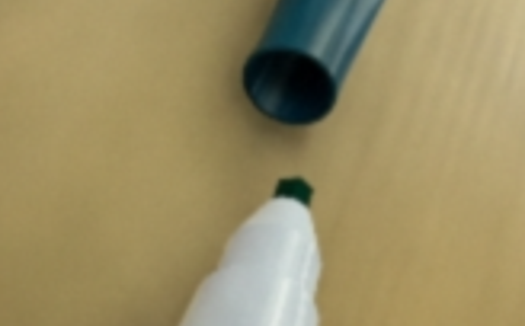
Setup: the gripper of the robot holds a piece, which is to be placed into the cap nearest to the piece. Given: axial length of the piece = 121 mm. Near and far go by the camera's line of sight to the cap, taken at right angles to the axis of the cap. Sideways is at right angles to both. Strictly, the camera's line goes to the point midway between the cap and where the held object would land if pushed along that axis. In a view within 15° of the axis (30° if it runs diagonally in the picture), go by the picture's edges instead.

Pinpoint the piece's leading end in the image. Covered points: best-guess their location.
(293, 180)
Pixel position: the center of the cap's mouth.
(289, 86)
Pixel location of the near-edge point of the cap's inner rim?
(303, 54)
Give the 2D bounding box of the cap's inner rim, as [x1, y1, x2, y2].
[246, 50, 332, 121]
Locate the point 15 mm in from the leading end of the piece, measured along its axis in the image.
(268, 258)
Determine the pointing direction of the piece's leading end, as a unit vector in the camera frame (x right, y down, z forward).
[0.17, -0.60, 0.78]
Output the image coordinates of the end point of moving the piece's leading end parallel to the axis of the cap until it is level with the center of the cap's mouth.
(334, 86)
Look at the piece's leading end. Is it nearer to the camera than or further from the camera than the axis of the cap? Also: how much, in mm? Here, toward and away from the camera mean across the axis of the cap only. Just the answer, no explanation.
Nearer, 3.6 mm
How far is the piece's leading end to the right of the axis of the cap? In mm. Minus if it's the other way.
5.9
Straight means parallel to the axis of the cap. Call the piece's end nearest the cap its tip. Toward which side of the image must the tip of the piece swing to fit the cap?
Right
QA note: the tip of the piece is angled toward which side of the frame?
Left
